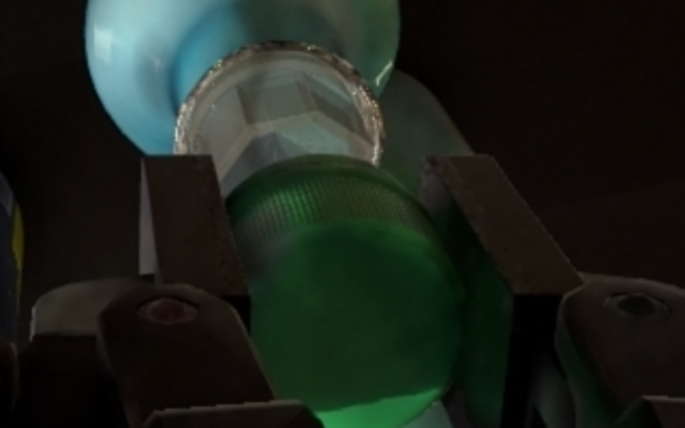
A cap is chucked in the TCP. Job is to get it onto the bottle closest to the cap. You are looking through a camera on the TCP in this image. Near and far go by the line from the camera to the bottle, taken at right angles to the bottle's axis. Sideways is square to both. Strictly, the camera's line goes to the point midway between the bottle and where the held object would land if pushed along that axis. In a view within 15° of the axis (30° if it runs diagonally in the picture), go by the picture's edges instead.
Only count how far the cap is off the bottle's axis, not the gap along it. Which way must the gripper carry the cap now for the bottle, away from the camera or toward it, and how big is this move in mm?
Toward the camera, 2.2 mm.
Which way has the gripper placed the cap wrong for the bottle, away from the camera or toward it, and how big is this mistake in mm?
Away from the camera, 2.2 mm.
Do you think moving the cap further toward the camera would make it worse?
No
